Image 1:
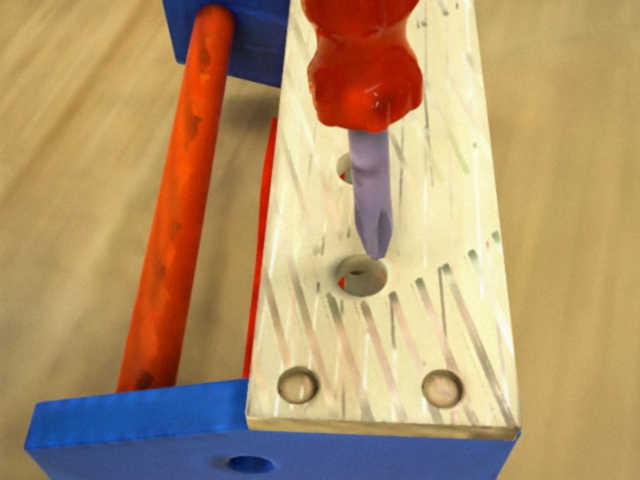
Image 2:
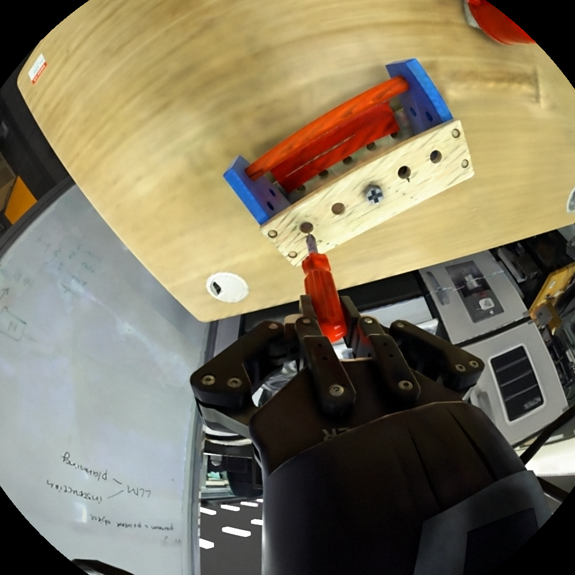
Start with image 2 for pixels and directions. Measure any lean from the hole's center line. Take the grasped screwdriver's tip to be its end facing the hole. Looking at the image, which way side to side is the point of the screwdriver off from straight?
Left

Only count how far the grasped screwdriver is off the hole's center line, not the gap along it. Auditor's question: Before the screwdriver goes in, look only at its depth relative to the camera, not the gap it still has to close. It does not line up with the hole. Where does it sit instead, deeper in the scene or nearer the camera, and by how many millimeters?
Deeper in the scene, 3 mm

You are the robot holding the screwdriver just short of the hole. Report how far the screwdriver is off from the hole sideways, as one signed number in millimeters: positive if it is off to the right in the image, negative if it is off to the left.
+2 mm

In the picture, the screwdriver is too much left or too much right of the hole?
Too much right

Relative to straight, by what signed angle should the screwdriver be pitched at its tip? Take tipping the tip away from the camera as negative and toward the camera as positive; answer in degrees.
+7°
